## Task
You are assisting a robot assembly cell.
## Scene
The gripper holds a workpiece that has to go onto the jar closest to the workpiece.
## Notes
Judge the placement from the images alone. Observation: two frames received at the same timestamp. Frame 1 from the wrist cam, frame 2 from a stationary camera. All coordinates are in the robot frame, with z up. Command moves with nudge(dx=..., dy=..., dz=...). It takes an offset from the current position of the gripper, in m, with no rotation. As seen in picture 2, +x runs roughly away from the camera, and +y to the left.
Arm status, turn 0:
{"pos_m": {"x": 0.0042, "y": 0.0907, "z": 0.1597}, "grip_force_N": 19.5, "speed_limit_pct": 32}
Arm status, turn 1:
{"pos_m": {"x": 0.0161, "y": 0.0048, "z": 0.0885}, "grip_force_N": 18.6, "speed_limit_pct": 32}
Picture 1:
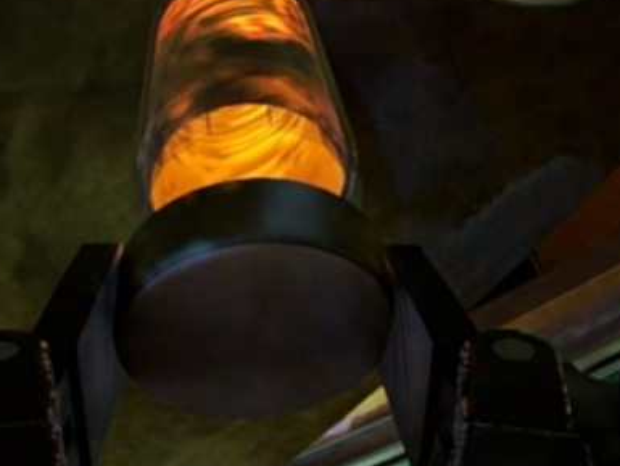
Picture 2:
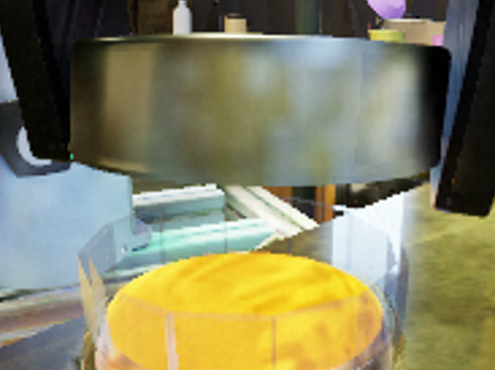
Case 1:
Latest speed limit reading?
32%
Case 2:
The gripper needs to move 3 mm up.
nudge(dx=0.0000, dy=0.0000, dz=0.0030)
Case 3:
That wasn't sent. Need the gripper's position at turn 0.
{"x": 0.0042, "y": 0.0907, "z": 0.1597}
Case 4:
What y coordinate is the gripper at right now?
0.0048
